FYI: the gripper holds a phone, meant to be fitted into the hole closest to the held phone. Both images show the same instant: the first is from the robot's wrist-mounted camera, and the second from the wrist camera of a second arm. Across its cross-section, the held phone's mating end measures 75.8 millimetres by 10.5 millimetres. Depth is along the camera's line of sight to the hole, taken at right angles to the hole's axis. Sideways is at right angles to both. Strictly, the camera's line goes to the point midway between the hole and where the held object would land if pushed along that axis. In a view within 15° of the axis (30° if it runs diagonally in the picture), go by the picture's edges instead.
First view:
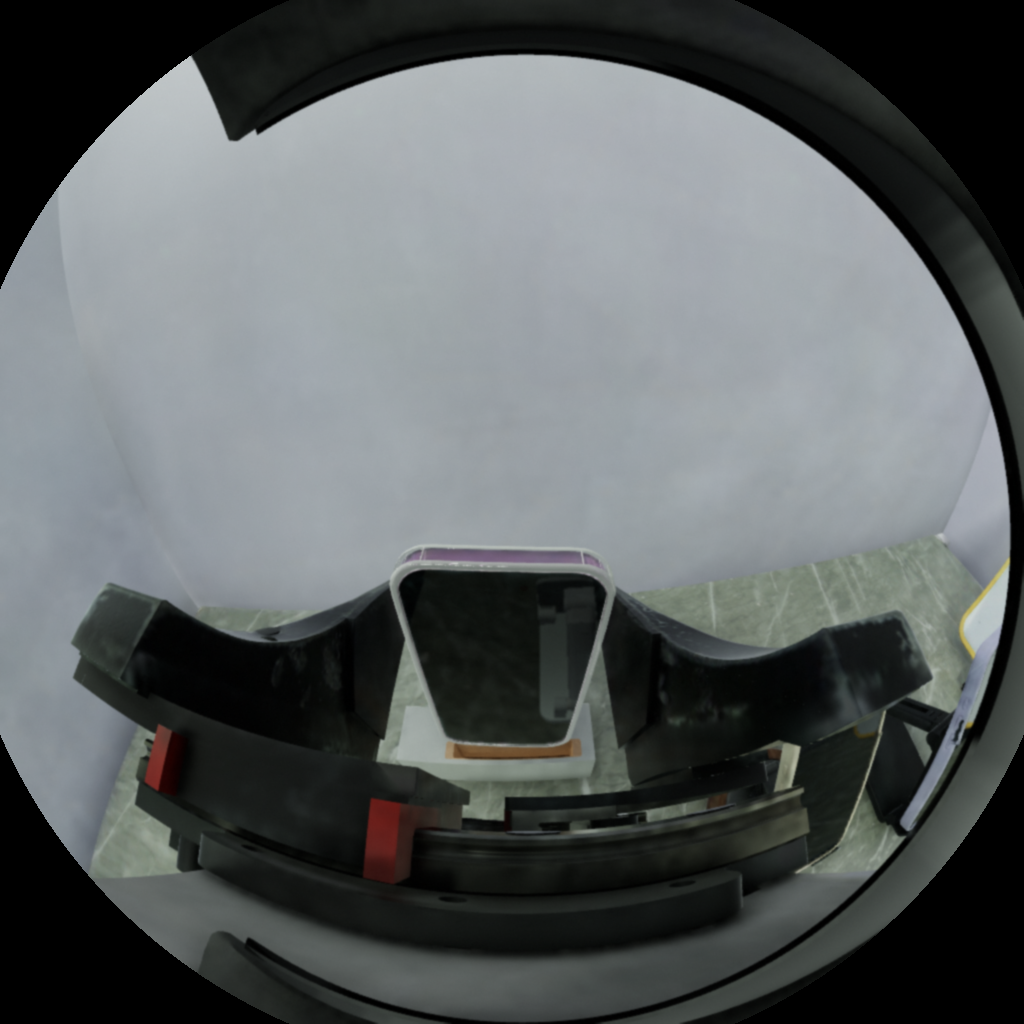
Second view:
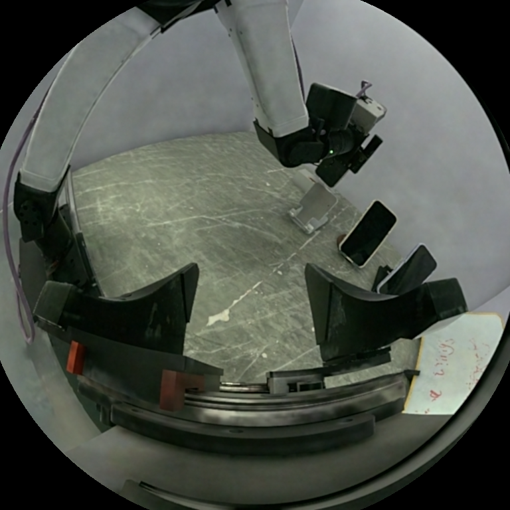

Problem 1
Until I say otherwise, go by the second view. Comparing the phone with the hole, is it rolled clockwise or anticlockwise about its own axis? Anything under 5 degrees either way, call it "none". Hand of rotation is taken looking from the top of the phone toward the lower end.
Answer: none
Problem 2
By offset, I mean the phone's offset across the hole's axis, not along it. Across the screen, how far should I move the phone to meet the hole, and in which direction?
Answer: 2 mm to the right
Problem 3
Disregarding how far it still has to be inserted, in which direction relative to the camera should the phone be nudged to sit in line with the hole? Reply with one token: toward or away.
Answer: toward
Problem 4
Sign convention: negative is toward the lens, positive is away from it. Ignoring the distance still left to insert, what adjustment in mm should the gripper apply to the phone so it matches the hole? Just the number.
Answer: -3
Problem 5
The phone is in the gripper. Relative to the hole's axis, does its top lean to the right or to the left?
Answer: right
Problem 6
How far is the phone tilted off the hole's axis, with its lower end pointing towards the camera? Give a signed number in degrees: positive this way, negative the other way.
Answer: -1
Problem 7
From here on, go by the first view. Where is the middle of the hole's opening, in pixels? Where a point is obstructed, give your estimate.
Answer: x=512, y=750
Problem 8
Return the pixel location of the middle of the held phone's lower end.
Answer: x=505, y=739
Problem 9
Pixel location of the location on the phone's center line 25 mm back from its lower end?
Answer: x=505, y=724
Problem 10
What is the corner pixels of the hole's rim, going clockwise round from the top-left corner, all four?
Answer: x=454, y=742, x=572, y=740, x=573, y=755, x=452, y=757
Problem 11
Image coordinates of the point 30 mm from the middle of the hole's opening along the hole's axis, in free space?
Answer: x=508, y=734
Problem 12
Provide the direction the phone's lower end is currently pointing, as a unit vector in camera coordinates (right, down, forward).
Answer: [-0.01, 0.82, 0.57]
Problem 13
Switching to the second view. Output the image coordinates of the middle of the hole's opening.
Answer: x=319, y=186
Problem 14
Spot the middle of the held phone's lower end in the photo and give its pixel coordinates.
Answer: x=322, y=181
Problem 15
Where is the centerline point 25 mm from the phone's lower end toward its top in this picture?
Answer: x=327, y=174
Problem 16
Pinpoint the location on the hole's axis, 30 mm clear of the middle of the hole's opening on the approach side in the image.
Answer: x=325, y=178
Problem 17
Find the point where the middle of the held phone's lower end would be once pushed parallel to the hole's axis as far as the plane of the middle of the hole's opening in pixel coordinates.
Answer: x=319, y=185
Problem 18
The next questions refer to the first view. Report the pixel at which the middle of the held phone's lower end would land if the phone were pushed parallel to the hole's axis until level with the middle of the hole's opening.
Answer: x=508, y=748
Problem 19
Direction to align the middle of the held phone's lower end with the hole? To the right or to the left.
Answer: right
